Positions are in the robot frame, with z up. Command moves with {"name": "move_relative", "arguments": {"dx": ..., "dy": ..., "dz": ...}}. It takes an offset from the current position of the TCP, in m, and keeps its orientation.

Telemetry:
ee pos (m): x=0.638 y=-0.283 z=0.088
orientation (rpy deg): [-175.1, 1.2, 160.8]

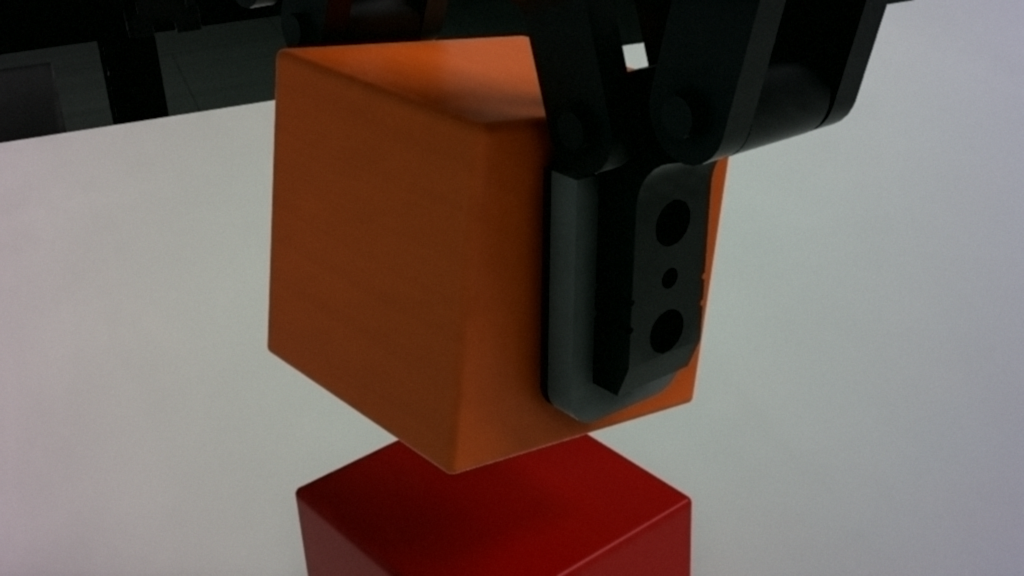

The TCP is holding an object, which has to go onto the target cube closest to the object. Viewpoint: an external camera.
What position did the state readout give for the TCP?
x=0.638 y=-0.283 z=0.088

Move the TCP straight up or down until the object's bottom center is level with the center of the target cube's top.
{"name": "move_relative", "arguments": {"dx": 0.000, "dy": 0.000, "dz": -0.026}}

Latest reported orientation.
[-175.1, 1.2, 160.8]
